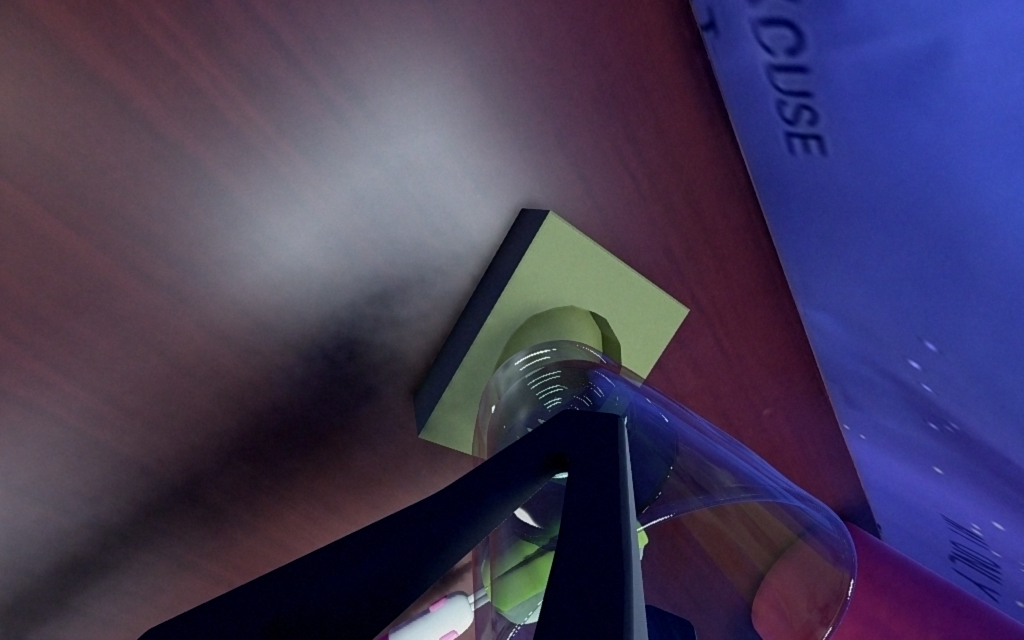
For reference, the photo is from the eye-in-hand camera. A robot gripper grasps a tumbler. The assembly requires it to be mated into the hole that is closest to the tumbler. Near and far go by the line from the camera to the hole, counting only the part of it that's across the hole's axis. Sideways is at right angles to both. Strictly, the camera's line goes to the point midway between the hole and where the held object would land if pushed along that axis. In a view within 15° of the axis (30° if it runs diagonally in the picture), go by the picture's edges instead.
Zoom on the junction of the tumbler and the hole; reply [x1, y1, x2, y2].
[360, 180, 820, 640]
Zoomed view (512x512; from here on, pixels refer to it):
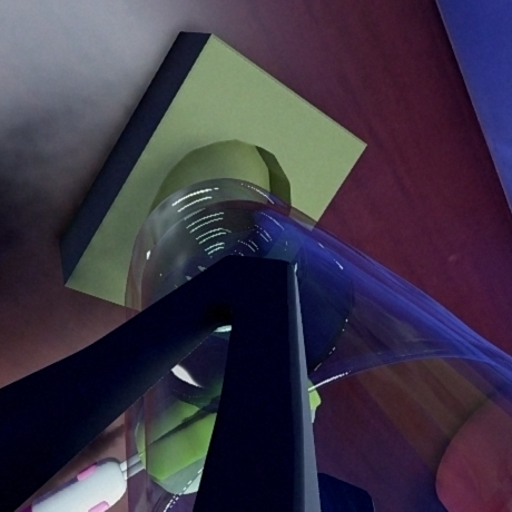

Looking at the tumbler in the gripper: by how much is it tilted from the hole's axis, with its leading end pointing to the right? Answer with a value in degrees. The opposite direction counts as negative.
6

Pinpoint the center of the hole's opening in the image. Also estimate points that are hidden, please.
[223, 213]

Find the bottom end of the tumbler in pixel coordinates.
[212, 251]

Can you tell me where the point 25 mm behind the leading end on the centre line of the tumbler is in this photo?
[235, 294]

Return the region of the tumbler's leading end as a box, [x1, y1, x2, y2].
[131, 177, 287, 317]

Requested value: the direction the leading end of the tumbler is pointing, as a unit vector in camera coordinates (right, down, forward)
[-0.20, -0.34, 0.92]

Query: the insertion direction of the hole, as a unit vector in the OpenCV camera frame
[-0.30, -0.29, 0.91]

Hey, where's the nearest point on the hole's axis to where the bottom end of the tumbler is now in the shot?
[252, 241]

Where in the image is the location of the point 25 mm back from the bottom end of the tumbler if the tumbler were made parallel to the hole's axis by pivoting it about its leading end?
[243, 290]

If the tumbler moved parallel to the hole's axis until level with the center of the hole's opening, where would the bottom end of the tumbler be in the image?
[188, 220]

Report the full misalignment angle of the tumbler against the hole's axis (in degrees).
7
